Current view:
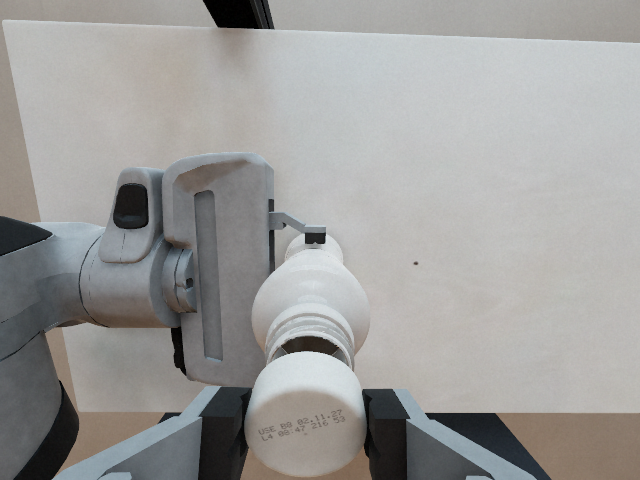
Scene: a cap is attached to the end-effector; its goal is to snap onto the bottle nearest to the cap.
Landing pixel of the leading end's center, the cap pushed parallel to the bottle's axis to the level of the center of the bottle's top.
(308, 381)

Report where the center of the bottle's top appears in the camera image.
(308, 372)

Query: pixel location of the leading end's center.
(307, 396)

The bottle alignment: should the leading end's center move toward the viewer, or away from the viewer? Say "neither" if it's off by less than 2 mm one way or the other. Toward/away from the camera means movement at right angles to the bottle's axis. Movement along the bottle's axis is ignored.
Toward

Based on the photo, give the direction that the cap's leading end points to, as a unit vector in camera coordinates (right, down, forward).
[0.00, -0.24, 0.97]

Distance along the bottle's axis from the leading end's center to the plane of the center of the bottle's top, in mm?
6.4 mm

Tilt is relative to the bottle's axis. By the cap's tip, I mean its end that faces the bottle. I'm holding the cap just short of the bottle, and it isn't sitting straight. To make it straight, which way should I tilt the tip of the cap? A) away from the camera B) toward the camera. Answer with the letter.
A

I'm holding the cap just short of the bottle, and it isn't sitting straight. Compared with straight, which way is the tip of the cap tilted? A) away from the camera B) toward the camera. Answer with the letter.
B

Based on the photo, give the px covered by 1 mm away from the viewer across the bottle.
2.3

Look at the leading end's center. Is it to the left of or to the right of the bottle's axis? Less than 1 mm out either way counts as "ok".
ok

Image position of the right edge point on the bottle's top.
(352, 373)

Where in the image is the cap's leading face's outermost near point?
(309, 350)

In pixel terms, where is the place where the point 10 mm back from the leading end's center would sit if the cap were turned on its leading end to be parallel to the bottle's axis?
(306, 423)

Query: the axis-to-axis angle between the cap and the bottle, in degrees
4.6°
